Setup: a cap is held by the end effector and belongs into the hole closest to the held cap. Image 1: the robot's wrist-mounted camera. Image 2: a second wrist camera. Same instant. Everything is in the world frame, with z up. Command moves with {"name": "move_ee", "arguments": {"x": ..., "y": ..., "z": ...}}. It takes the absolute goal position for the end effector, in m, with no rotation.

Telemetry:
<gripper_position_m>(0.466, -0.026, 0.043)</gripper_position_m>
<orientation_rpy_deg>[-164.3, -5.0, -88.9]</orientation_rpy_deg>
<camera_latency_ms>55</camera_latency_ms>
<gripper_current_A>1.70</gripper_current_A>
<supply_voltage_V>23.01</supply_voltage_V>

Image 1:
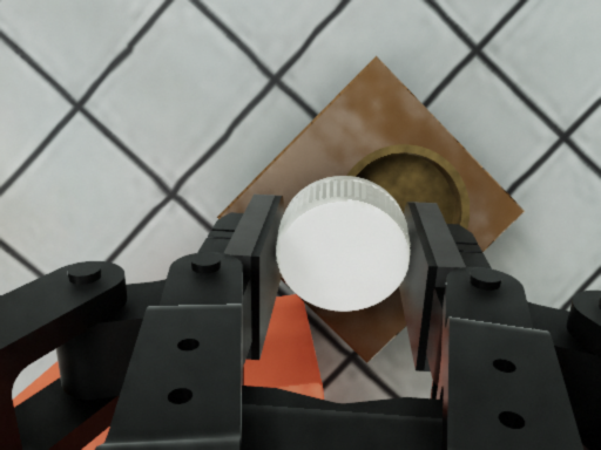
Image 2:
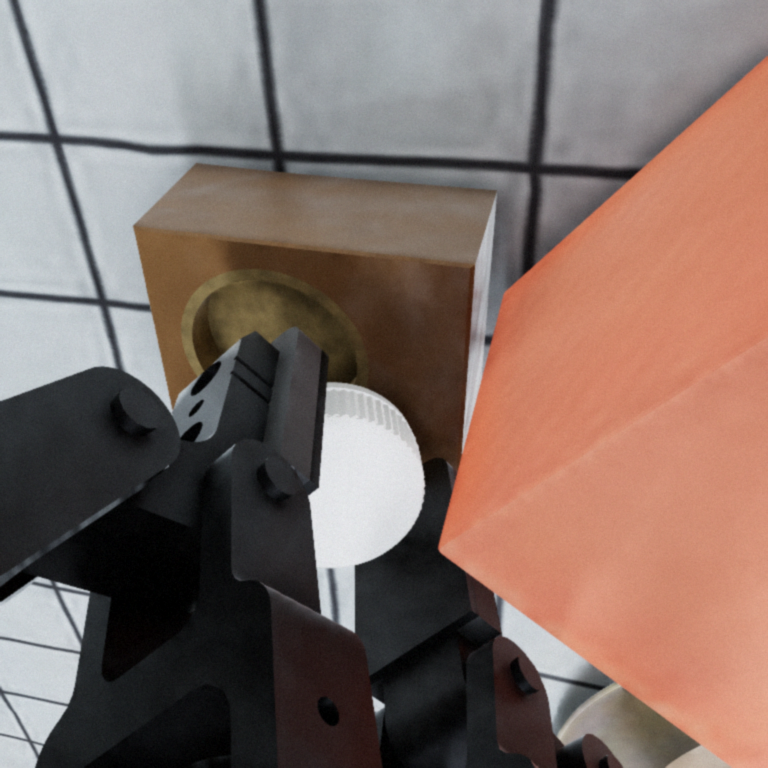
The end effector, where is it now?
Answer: (0.466, -0.026, 0.043)
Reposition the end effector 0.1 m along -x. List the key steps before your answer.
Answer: Now at (0.466, -0.026, 0.043)
Move by (-0.100, 0.000, 0.000)
x: 0.466 - 0.100 = 0.366
y: -0.026 + 0.000 = -0.026
z: 0.043 + 0.000 = 0.043
=> {"name": "move_ee", "arguments": {"x": 0.366, "y": -0.026, "z": 0.043}}
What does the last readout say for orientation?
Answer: [-164.3, -5.0, -88.9]
